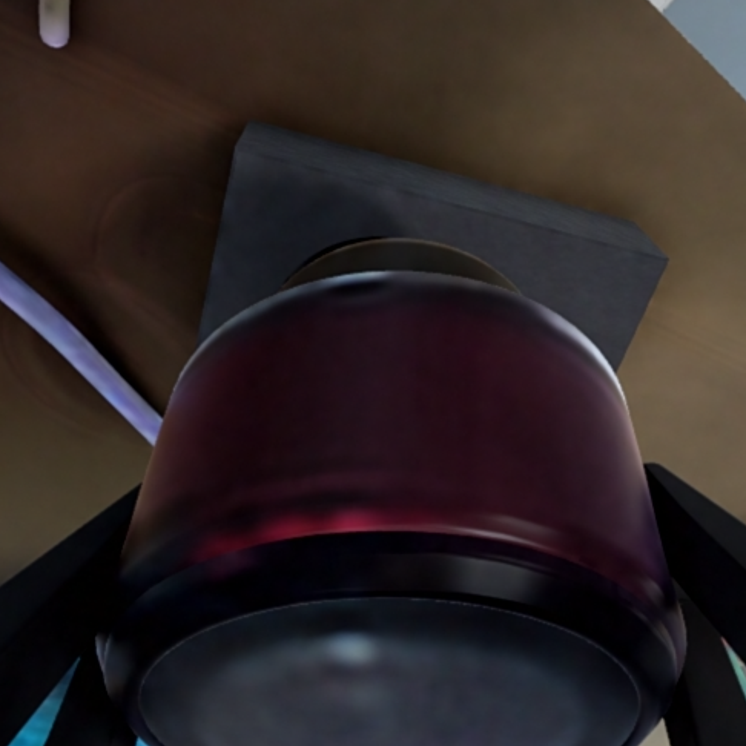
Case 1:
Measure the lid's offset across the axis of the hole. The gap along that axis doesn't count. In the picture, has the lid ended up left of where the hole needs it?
No
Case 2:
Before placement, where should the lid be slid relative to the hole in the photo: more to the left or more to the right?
It should be slid more to the left.
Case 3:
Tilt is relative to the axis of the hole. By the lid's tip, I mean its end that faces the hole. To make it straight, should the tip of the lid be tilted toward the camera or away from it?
The tip should be tilted 13° away from the camera.
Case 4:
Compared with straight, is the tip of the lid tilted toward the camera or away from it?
The tip is tilted 13° toward the camera.
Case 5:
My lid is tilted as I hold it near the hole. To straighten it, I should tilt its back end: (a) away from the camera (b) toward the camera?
b
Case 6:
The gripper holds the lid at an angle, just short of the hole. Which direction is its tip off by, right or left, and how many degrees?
Right, 5 degrees
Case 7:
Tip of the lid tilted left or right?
Right
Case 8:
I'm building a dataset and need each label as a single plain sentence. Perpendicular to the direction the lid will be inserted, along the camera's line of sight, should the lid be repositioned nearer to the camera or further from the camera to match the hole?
It should be repositioned further from the camera.
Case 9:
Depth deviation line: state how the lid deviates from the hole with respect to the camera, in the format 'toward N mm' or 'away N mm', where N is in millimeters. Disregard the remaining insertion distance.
toward 19.9 mm
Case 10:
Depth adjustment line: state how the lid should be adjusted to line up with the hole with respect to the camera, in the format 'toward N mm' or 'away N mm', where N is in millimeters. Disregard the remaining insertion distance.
away 19.9 mm
